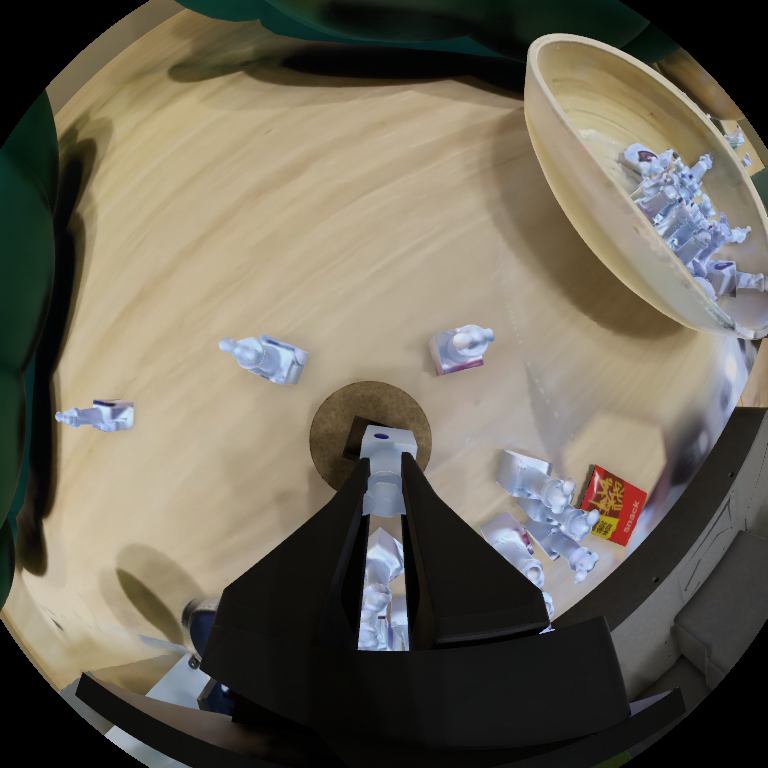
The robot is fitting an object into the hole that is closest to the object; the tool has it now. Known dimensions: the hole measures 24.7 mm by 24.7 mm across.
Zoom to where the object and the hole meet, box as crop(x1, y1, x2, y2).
crop(290, 340, 460, 510)
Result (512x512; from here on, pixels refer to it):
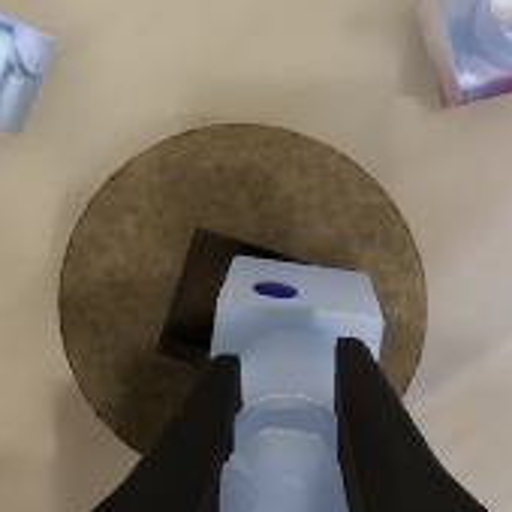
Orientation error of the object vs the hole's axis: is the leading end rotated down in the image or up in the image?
Up
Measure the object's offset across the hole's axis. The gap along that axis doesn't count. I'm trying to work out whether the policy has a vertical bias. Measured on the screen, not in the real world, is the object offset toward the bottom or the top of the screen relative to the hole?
Bottom
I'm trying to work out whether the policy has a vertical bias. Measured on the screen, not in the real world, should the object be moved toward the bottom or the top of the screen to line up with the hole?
Top
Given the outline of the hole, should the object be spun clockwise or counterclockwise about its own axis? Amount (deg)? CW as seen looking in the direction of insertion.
Clockwise, 10 deg
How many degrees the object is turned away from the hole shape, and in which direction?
10° counterclockwise
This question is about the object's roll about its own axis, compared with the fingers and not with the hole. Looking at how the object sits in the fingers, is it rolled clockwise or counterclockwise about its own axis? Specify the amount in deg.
Clockwise, 8 deg
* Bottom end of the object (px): [292, 328]
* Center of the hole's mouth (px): [240, 311]
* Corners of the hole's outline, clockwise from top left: [196, 225], [327, 269], [283, 395], [155, 351]
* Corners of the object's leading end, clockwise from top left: [234, 253], [368, 272], [348, 399], [217, 381]
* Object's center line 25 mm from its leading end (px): [290, 370]
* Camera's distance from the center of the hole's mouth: 16.9 cm
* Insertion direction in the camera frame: [0.03, 0.02, 1.00]
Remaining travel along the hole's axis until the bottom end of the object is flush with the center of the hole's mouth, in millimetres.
Unclear from nearly end-on: about 0 to 7 mm. A side view would settle it.
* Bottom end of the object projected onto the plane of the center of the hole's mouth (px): [292, 326]
